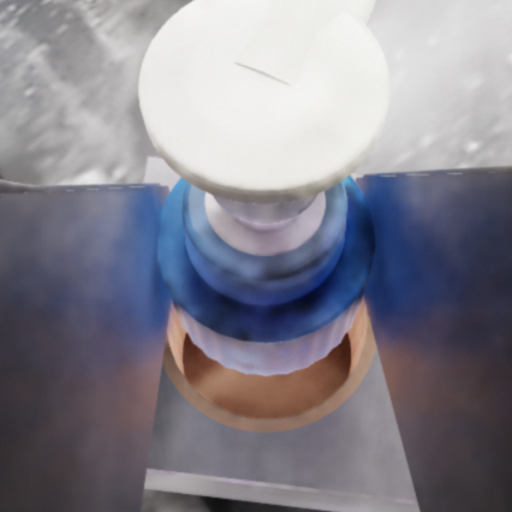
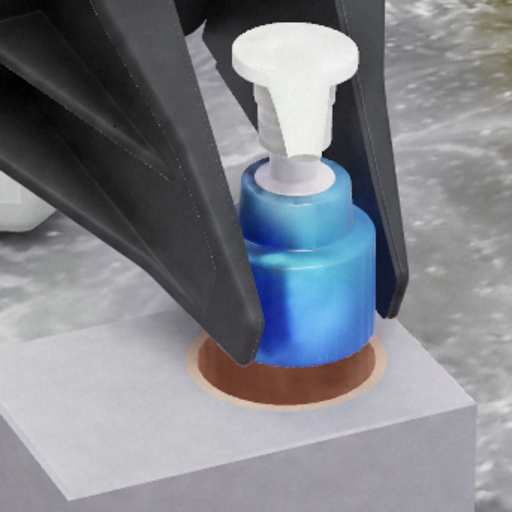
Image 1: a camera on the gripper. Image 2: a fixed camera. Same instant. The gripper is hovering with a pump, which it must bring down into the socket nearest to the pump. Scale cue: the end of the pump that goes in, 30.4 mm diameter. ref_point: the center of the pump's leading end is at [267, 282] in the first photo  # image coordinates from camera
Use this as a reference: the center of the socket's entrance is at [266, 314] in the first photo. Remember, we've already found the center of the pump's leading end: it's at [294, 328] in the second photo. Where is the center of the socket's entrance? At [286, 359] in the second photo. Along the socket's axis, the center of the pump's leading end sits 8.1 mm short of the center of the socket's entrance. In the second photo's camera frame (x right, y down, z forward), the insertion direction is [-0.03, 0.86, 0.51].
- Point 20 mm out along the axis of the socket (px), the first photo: [266, 274]
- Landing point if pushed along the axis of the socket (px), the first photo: [267, 297]
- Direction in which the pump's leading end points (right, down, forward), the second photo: [-0.04, 0.86, 0.51]
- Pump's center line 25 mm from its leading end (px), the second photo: [295, 210]
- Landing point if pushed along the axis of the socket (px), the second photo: [294, 365]

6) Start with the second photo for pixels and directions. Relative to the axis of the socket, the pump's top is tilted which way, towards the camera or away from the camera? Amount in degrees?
0 deg
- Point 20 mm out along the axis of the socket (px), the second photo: [286, 266]

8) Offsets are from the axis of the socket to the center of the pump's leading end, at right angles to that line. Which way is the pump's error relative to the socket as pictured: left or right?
Right

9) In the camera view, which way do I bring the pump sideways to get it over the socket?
To the left

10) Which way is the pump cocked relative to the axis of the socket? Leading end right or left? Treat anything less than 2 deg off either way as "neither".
neither

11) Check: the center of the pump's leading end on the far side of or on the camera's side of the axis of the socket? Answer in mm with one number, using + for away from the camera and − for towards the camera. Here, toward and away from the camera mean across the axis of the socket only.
-2.5

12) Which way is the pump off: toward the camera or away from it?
Toward the camera, 2.5 mm.

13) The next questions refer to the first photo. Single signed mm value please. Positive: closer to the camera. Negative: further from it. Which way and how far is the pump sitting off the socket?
-2.9
